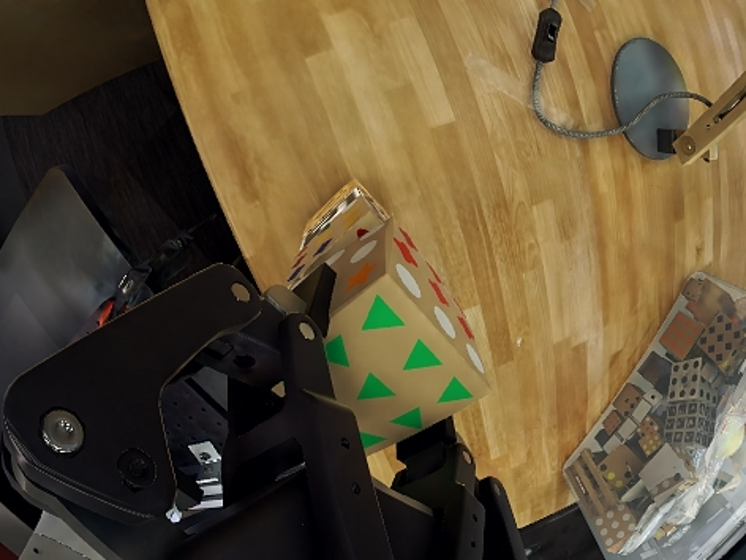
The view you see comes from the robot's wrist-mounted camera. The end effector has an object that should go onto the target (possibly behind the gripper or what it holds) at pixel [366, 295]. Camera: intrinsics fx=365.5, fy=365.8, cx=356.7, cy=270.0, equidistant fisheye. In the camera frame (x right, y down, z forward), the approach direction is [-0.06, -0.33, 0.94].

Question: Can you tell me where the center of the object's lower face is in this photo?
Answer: (377, 299)
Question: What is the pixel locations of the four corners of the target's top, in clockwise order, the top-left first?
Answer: (279, 294), (369, 208), (449, 295), (363, 367)
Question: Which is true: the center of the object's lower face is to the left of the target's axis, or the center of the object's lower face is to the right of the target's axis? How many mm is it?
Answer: 4.3 mm right
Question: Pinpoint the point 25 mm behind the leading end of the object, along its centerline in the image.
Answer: (376, 332)
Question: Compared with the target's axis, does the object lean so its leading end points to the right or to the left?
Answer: right
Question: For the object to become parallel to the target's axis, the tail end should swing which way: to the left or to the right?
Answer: right
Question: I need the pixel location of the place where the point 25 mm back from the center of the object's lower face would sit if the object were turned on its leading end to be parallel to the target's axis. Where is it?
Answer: (384, 325)
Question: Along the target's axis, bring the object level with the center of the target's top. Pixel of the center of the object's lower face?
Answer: (375, 292)
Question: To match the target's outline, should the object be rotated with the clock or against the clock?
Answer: against
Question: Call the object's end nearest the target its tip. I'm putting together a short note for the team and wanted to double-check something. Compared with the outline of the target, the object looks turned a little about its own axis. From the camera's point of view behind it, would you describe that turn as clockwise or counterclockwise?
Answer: Clockwise
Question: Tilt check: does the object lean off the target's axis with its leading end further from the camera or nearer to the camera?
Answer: nearer
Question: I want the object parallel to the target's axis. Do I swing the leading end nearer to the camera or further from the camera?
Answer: further
